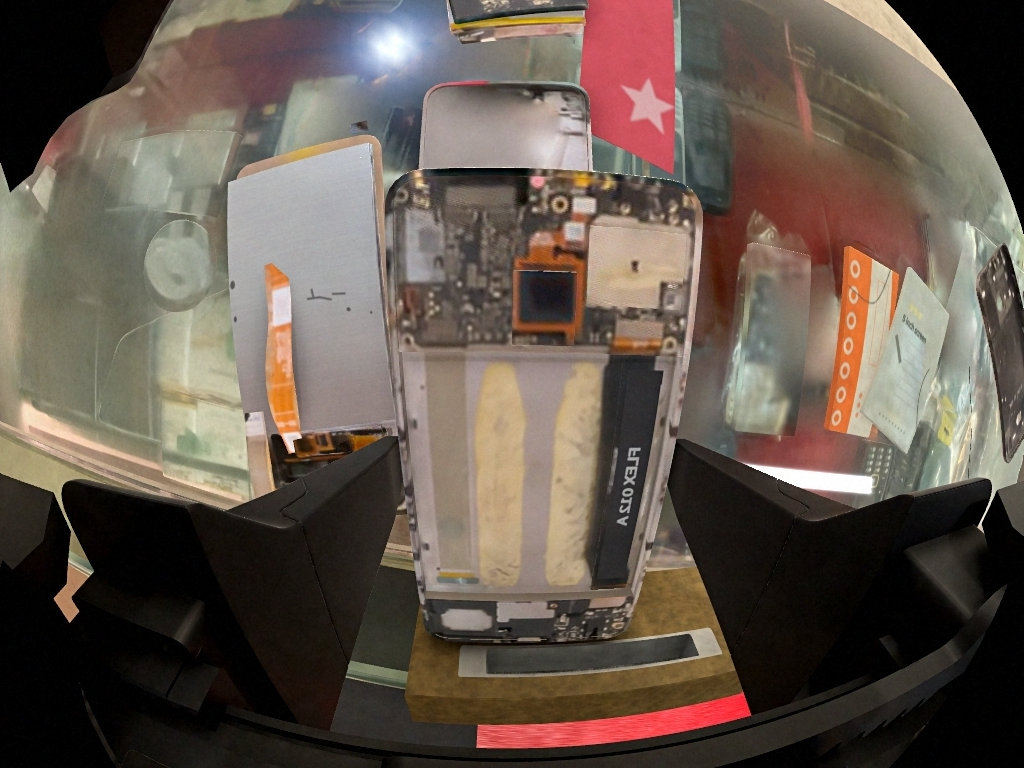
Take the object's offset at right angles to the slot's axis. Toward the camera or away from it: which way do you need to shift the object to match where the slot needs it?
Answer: Toward
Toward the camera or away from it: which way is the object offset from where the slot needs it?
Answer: Away
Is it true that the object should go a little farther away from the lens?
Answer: No
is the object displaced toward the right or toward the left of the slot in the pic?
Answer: toward the left
